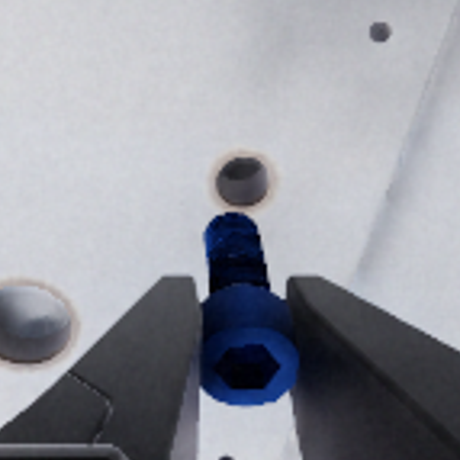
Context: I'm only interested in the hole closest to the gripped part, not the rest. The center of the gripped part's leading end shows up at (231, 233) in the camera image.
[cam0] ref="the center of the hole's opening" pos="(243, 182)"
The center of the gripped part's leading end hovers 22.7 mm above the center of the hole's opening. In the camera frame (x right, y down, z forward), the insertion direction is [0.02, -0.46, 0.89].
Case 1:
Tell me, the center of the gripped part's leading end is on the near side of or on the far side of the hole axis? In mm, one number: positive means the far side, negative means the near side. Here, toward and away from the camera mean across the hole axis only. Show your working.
Leading end at (231, 233), hole at (243, 182)
Gap along the axis ≈ 22.7 mm
Pushed straight in, it lands at (221, 164)
Its miss has a component of 21.6 px to the near side
Scale that way ≈ 5.37 px/mm
Offset = 21.6 / 5.37 = 4.0 mm
=> -4.0
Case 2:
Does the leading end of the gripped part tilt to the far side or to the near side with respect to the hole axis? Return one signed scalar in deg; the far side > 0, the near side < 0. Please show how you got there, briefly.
Leading end at (231, 233)
20 mm back along its center line: (242, 322)
If it were straight, that would be at (241, 316)
The difference has a component of 6.4 px to the far side
At about 6.7 px/mm, that's 6.4 / 6.7 = 1.0 mm
Its tail end leans asin(1.0 / 20) = 3° that way, so its leading end points to the near side
=> -3
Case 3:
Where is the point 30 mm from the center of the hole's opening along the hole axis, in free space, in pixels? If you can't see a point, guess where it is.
(260, 282)
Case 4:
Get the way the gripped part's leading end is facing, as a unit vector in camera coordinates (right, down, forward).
[0.02, -0.50, 0.87]
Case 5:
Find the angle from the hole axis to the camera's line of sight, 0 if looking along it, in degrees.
27°
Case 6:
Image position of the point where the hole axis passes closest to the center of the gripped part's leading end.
(255, 254)
